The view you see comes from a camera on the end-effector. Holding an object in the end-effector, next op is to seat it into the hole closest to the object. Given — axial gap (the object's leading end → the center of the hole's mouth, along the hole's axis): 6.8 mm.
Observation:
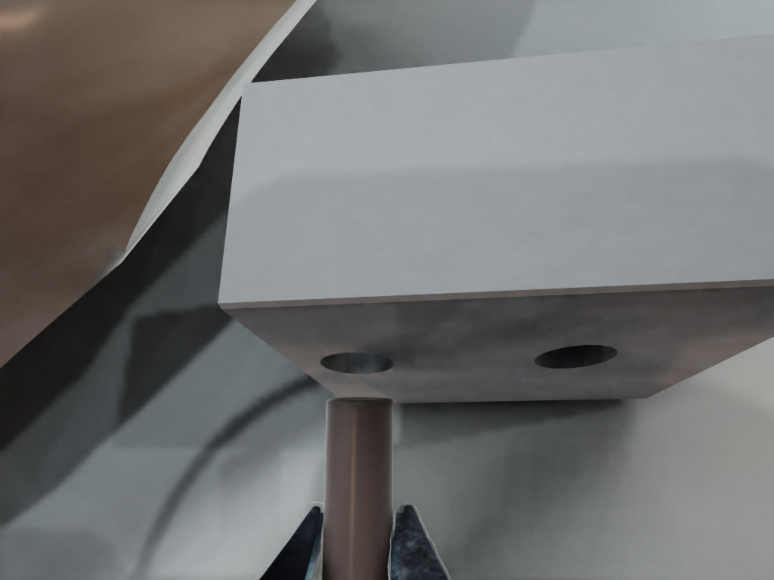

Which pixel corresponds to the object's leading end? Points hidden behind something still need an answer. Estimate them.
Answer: [360, 398]
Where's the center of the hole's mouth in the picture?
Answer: [357, 364]
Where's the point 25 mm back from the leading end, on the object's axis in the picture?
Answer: [358, 545]
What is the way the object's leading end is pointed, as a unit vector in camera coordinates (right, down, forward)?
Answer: [0.00, -0.99, 0.16]
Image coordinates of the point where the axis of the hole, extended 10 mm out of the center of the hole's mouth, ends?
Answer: [356, 417]
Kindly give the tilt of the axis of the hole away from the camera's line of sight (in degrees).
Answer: 78°
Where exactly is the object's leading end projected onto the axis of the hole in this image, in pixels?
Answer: [356, 400]
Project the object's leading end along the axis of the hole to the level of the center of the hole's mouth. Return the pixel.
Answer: [360, 361]
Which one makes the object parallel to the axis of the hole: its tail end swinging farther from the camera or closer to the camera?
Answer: closer
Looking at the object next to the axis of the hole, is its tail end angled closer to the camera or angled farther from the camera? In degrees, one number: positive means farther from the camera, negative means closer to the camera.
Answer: 11
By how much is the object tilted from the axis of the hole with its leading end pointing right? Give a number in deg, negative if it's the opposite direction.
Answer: 0
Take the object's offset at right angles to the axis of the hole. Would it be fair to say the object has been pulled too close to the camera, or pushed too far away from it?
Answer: pulled
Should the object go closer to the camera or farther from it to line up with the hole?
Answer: Farther
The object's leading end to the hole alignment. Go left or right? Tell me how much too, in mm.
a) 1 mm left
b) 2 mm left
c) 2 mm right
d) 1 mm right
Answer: a
